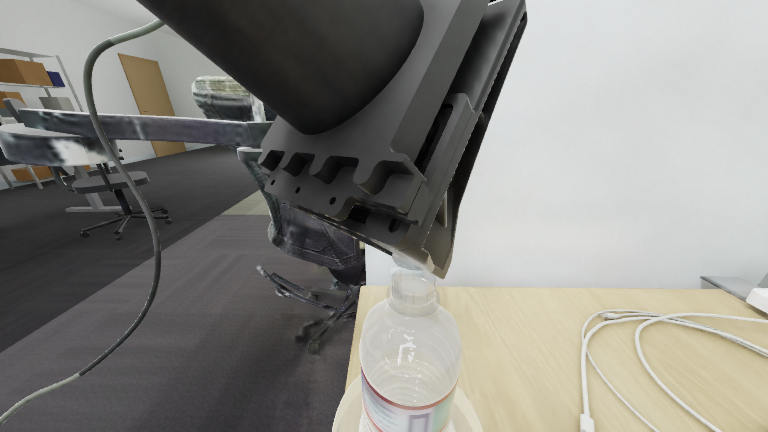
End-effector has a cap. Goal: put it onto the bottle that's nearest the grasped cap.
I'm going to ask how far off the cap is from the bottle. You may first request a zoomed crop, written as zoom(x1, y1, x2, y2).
zoom(350, 230, 450, 330)
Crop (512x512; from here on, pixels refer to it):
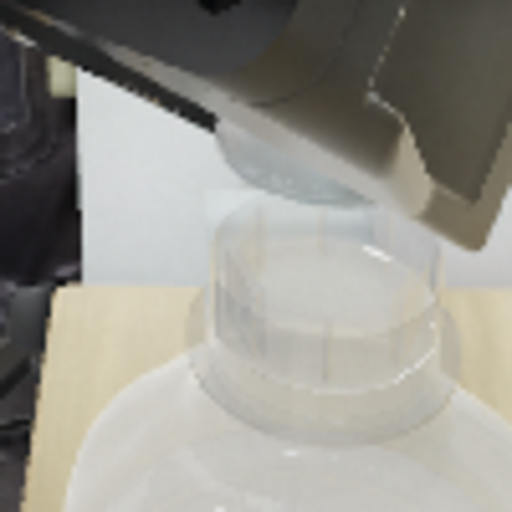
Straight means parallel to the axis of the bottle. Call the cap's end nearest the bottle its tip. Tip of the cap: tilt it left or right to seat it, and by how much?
Left by 3°
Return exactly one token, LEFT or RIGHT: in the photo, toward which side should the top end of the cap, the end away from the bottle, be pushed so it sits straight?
RIGHT
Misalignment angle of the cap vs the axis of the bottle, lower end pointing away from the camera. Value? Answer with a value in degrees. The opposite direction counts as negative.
-3
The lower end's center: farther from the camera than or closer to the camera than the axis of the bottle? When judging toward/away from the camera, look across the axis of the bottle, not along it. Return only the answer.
Farther
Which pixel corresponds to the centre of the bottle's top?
(328, 251)
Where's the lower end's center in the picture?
(342, 138)
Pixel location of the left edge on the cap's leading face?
(217, 133)
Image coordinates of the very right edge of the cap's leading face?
(471, 144)
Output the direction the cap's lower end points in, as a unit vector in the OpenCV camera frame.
[0.04, 0.94, 0.35]
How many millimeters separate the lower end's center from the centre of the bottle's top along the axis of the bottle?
6.5 mm
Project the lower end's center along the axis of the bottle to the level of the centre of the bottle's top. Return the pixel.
(339, 185)
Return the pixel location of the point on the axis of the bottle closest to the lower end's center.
(331, 201)
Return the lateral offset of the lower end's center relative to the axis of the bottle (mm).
12.2
